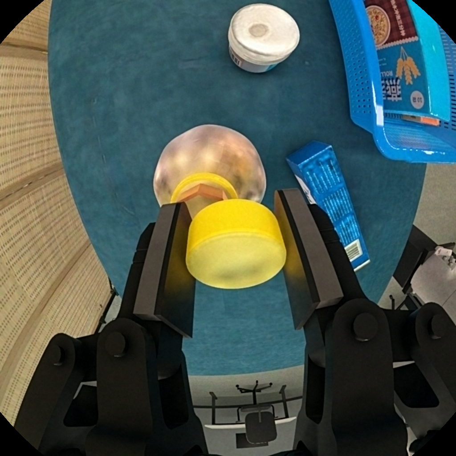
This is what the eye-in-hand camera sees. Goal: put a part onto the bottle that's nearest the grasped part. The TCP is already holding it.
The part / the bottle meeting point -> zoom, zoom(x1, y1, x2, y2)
zoom(120, 130, 340, 350)
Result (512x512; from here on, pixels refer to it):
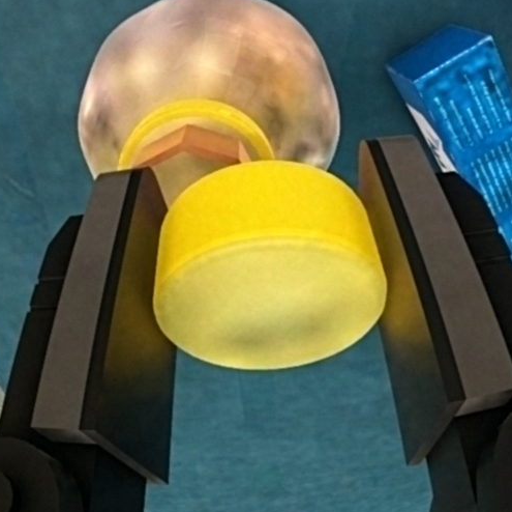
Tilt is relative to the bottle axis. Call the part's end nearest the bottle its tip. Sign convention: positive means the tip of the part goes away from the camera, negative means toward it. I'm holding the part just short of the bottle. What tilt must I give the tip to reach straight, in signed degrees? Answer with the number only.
16
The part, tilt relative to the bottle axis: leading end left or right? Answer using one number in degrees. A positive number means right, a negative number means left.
-2
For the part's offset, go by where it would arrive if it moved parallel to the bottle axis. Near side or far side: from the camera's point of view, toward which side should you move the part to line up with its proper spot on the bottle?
Far side
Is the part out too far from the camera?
No
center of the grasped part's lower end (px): (265, 238)
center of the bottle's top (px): (190, 212)
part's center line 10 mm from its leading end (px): (270, 295)
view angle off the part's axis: 48 degrees
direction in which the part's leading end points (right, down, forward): [-0.05, -0.72, 0.69]
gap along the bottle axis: 11 mm
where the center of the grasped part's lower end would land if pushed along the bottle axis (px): (261, 204)
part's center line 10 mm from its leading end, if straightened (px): (269, 279)
